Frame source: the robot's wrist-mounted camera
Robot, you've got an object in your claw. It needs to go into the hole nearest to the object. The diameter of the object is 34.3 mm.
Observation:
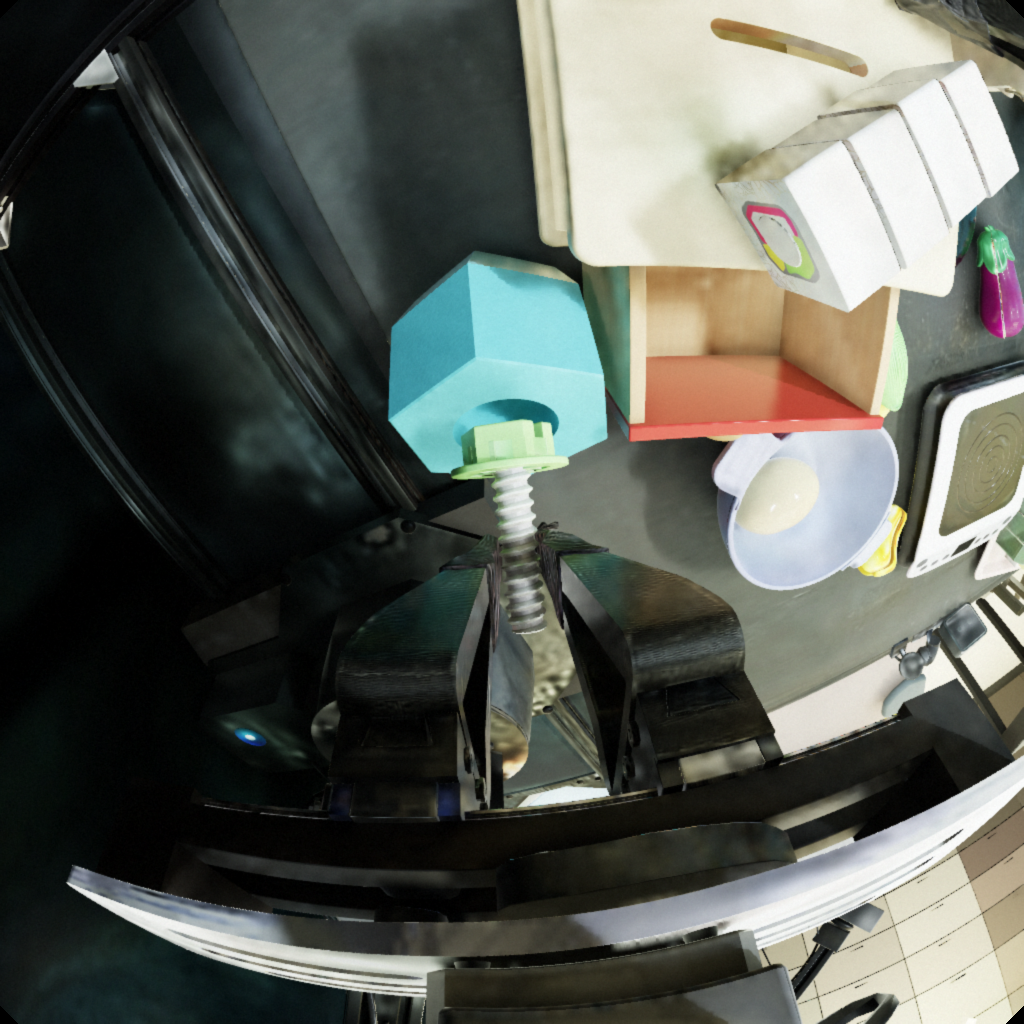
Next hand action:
Tilt the object's back end 22° nearer to the camera, pivoting on its leading end. Move the object 23.6 mm further from the camera. Then slide it straight in.
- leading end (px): (505, 428)
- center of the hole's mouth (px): (506, 429)
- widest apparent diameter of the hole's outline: 107 px
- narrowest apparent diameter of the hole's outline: 55 px
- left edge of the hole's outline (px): (453, 436)
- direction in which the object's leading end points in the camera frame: [-0.12, -0.99, 0.00]
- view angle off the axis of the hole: 59°
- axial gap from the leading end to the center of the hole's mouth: 13.9 mm
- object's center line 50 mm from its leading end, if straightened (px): (525, 597)
